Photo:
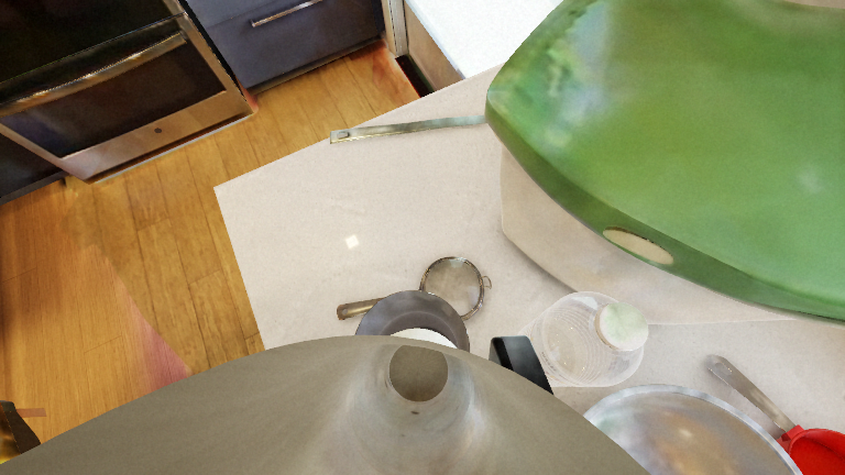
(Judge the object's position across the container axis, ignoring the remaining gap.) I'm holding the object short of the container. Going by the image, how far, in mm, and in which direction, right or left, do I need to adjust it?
6 mm, left
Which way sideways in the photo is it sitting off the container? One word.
right
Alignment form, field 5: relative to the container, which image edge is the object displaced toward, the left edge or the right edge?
Right edge
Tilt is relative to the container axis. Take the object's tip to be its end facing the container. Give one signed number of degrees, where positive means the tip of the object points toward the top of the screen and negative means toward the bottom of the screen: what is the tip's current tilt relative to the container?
6
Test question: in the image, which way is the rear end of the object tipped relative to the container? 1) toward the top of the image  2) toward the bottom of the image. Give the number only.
2
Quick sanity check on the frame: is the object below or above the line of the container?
Below
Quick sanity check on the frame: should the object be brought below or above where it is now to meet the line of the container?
Above
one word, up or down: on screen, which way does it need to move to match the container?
up
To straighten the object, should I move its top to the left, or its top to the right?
Top to the left
